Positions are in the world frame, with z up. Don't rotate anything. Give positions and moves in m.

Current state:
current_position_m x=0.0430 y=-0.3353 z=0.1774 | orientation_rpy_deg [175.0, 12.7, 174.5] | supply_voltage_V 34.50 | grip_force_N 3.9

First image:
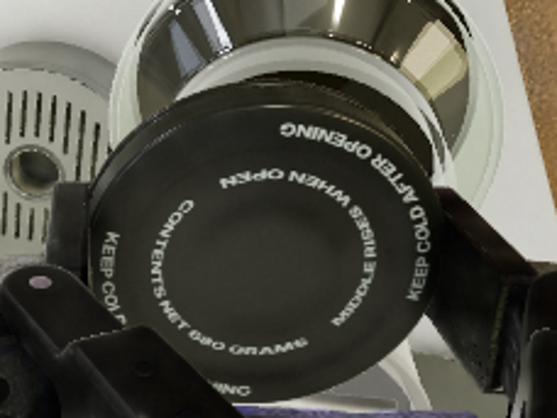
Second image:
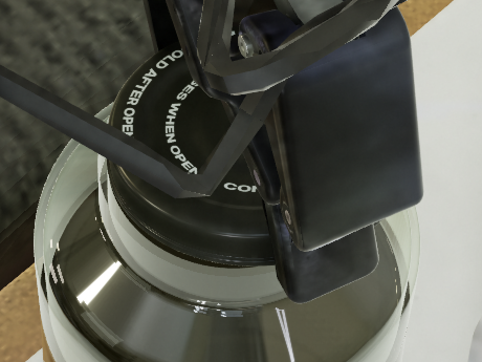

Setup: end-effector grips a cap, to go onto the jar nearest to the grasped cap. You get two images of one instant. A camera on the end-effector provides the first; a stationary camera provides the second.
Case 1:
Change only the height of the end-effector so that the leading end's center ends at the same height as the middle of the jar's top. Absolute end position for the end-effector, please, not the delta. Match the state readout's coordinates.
x=0.0430 y=-0.3353 z=0.1652
